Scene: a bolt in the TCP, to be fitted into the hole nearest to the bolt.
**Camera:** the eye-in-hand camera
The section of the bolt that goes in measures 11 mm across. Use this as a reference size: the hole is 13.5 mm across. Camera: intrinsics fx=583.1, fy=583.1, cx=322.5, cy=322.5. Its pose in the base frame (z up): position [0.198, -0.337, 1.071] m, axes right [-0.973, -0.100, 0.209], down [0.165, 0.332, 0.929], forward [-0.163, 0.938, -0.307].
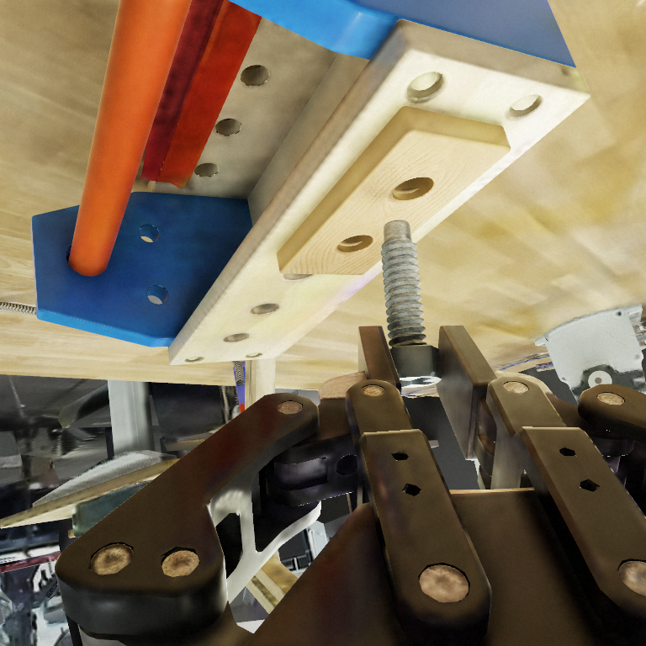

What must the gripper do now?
Tilt the bolt's tail end 9° right, pivoting on its leading end. Move the bolt 8.1 mm right. Then guide it straight in.
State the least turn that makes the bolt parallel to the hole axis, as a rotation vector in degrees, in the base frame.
[3, -9, 0]
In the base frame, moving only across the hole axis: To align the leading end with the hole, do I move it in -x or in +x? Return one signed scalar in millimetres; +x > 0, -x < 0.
-7.3
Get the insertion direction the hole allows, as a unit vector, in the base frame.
[0.00, 0.00, -1.00]
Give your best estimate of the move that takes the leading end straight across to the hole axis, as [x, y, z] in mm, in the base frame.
[-7.3, -3.6, 0.0]
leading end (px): (396, 224)
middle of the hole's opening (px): (413, 189)
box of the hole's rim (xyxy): [392, 177, 434, 201]
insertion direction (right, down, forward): [-0.21, -0.93, 0.31]
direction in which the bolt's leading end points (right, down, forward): [-0.05, -0.96, 0.28]
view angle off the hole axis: 62°
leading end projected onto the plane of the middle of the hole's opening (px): (389, 198)
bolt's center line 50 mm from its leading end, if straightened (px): (438, 374)
